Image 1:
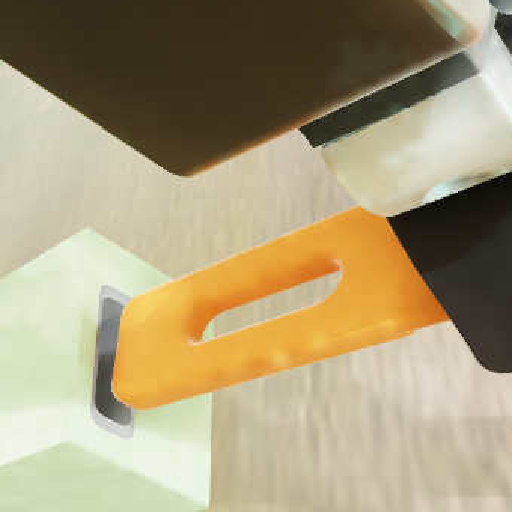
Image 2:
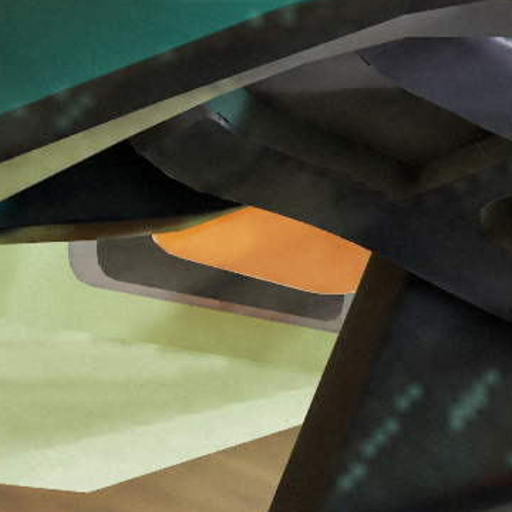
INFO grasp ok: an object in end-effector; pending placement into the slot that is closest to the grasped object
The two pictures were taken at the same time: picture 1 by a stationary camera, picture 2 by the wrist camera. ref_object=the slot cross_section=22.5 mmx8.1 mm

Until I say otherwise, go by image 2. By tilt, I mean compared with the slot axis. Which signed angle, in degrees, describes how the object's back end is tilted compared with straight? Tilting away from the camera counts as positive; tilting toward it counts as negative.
+3°
